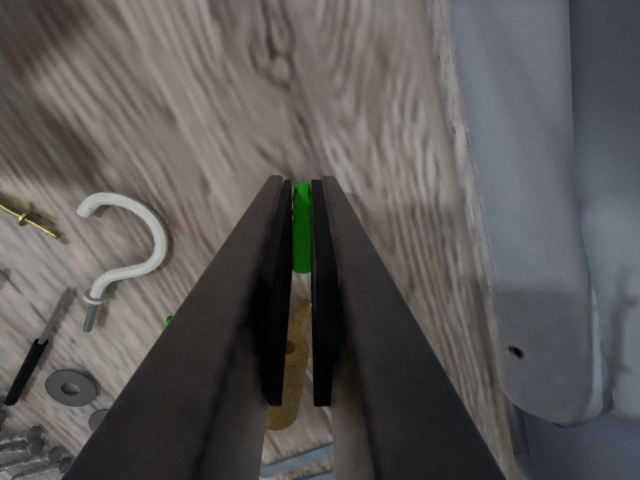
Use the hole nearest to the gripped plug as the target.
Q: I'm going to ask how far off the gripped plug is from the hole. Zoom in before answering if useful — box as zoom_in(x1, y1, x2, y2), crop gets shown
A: zoom_in(170, 190, 430, 450)
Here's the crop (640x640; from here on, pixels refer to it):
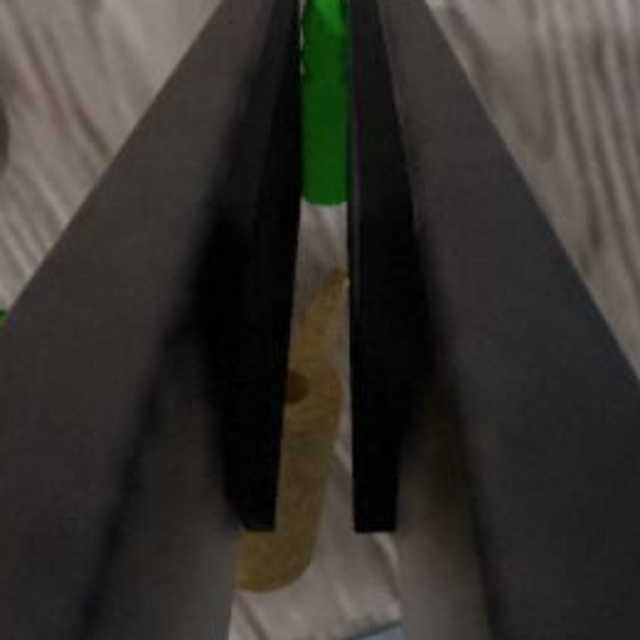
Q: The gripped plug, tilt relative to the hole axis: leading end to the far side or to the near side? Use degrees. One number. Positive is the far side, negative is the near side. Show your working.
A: If it were straight, the gripped plug would be seen about 63° from end-on
It's seen about 60° from end-on
Its back end leans 63 - 60 = 3° to the near side, so its leading end points to the far side
Final answer: 3
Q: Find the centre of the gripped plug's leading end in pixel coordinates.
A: (327, 193)
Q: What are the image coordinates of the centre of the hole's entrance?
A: (284, 385)
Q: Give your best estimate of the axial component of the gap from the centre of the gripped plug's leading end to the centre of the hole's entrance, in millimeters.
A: 32.0
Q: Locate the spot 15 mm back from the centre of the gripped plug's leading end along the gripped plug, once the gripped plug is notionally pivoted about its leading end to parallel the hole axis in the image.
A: (344, 85)
